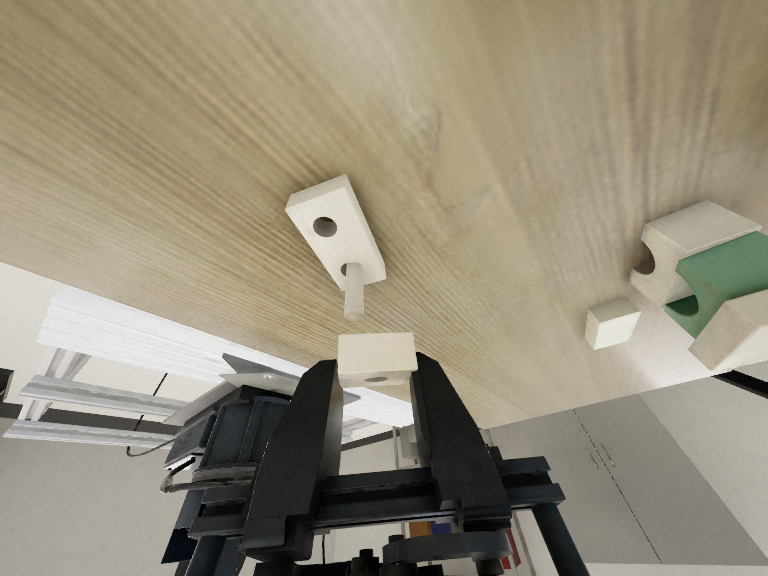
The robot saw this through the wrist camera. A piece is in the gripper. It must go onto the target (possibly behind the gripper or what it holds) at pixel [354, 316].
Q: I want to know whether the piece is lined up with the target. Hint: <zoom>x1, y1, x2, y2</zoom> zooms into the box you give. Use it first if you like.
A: <zoom>320, 290, 440, 410</zoom>
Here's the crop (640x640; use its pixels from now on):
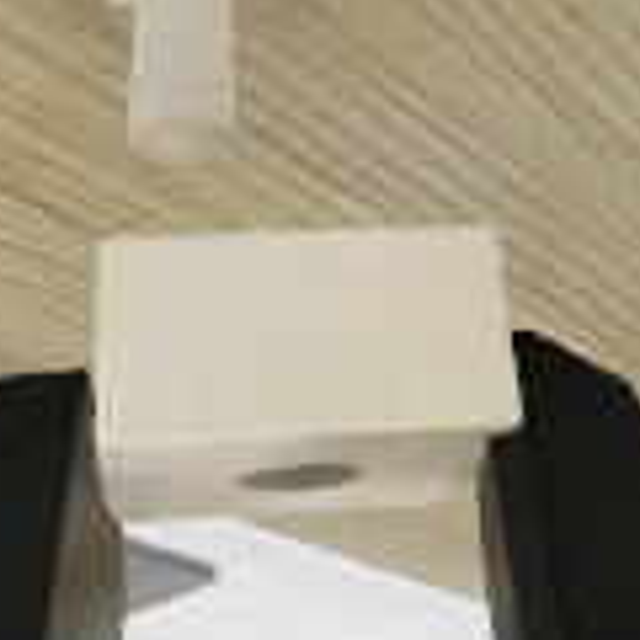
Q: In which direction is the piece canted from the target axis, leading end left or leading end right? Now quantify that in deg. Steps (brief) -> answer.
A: Leading end at (286, 291)
10 mm back along its center line: (294, 413)
If it were straight, that would be at (292, 404)
The difference has a component of 2.2 px right
At about 12.66 px/mm, that's 2.2 / 12.66 = 0.2 mm
Its back end leans asin(0.2 / 10) = 1° that way, so its leading end points left
Answer: Left, 1°
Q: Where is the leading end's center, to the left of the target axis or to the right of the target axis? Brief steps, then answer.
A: Leading end at (286, 291), target at (181, 140)
Gap along the axis ≈ 13.4 mm
Pushed straight on, it lands at (280, 159)
Its miss has a component of 97.9 px right
Scale that way ≈ 11.19 px/mm
Offset = 97.9 / 11.19 = 8.7 mm
Answer: Right
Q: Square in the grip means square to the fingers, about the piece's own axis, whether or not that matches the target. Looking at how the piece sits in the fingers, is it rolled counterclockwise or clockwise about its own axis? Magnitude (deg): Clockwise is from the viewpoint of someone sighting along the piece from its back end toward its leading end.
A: Clockwise, 9°
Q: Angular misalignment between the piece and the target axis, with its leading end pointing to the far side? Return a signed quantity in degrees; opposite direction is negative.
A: -11
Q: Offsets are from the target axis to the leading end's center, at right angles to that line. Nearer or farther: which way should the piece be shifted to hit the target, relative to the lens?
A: Nearer
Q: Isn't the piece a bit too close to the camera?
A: No
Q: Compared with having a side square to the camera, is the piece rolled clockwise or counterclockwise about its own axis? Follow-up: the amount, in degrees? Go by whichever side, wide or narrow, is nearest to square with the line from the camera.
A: Clockwise, 5°
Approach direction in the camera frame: [-0.07, -0.73, 0.68]
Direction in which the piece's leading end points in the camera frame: [-0.08, -0.85, 0.53]
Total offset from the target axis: 9.4 mm
